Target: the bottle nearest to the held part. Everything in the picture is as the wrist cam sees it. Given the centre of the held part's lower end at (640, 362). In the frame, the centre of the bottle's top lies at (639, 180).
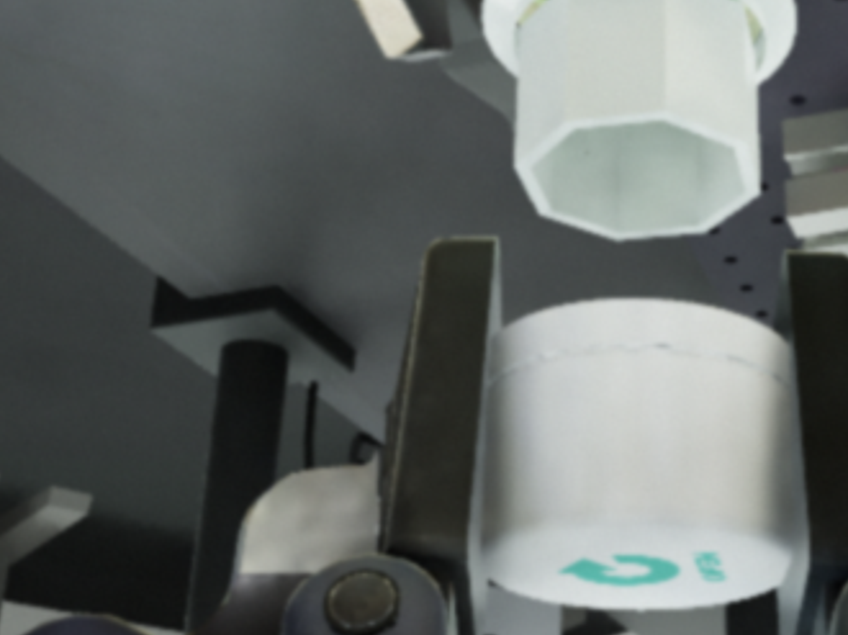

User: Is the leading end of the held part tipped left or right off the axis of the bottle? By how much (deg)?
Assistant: 1 degree right
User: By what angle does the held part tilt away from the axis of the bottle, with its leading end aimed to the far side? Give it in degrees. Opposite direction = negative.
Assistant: -1
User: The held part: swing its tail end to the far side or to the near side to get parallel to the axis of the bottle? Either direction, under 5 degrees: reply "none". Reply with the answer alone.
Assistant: none
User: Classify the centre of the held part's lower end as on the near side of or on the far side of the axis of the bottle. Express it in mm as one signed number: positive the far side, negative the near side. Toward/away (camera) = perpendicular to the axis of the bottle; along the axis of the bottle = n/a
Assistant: +2.4
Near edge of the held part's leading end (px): (640, 293)
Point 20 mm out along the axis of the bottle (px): (639, 363)
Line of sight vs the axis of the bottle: 59 degrees
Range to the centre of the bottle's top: 15.8 cm
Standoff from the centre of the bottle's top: 18.8 mm
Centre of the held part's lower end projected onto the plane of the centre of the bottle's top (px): (640, 192)
